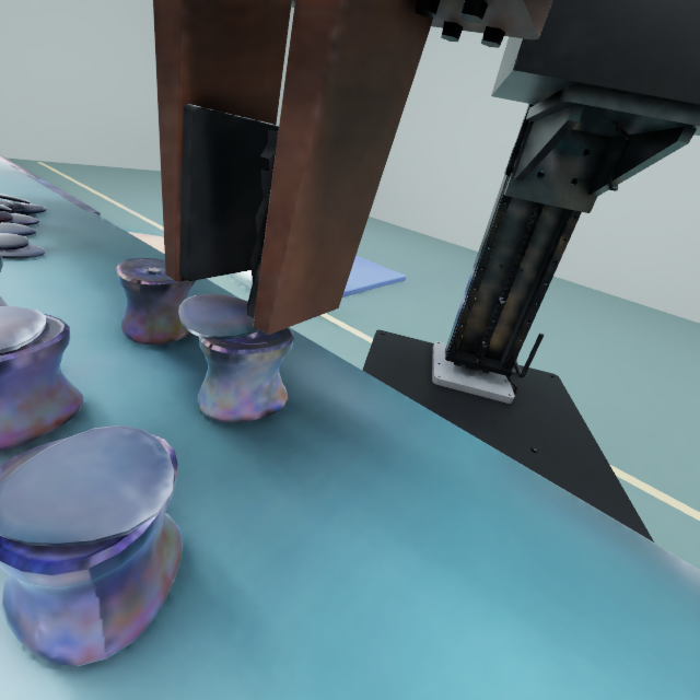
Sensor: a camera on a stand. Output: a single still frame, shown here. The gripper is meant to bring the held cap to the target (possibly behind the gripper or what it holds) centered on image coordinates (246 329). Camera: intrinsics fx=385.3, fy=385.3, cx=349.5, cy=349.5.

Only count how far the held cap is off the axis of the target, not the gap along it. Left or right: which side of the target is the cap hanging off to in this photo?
left
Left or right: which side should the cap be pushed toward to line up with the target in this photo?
right
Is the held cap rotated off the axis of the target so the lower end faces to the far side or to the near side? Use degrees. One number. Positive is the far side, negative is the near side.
3
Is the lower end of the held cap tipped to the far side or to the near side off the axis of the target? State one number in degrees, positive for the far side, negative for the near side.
3
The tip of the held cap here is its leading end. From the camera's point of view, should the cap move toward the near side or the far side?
Toward the far side.
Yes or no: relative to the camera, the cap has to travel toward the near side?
No
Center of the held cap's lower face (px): (222, 317)
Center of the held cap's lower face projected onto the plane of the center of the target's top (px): (222, 338)
